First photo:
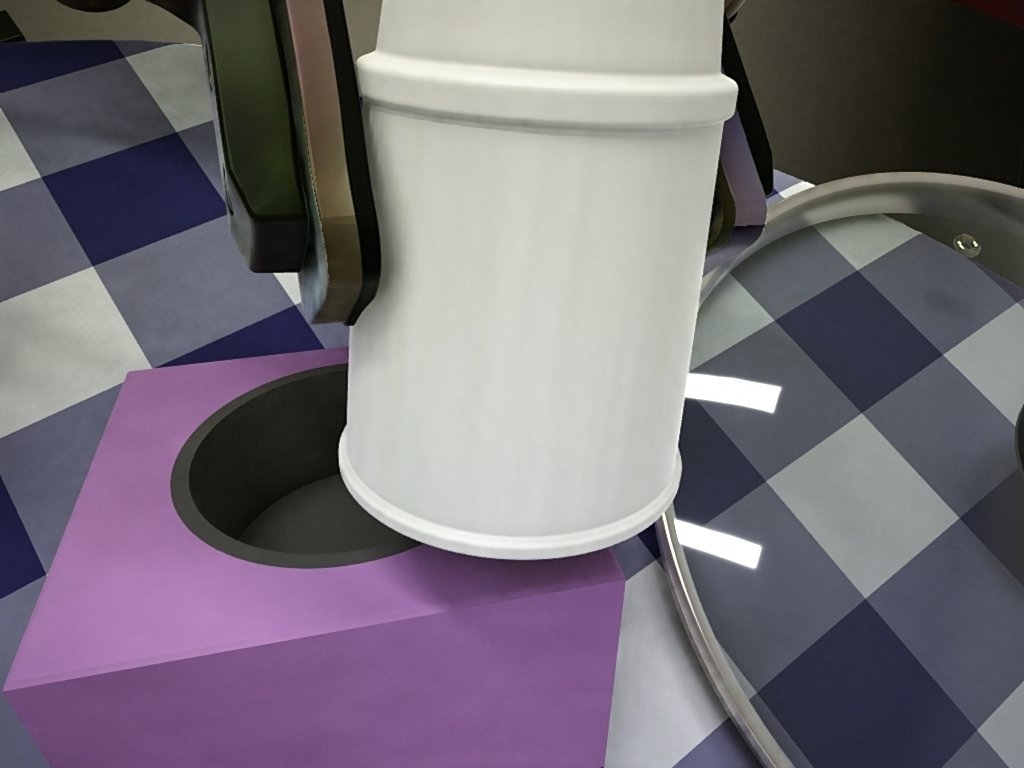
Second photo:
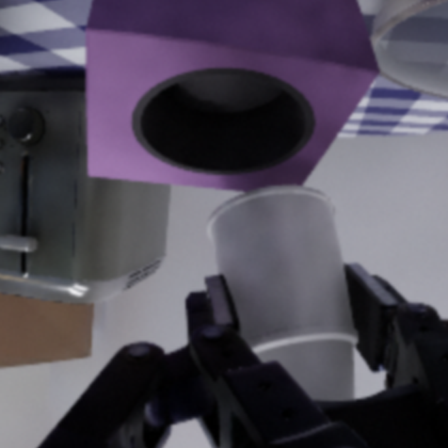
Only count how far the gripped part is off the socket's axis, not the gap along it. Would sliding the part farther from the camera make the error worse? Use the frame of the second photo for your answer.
Yes
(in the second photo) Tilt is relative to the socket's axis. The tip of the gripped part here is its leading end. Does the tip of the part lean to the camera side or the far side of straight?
It leans to the far side, by 4°.
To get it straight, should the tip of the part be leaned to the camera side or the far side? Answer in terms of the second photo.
Lean it 4° to the camera side.
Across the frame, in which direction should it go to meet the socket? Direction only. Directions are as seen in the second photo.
left
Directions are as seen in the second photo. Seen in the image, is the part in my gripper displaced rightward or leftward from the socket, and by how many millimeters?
Rightward, 15 mm
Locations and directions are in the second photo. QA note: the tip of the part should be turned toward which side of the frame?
Right
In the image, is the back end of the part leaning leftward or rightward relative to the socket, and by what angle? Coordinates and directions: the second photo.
Rightward, 7°
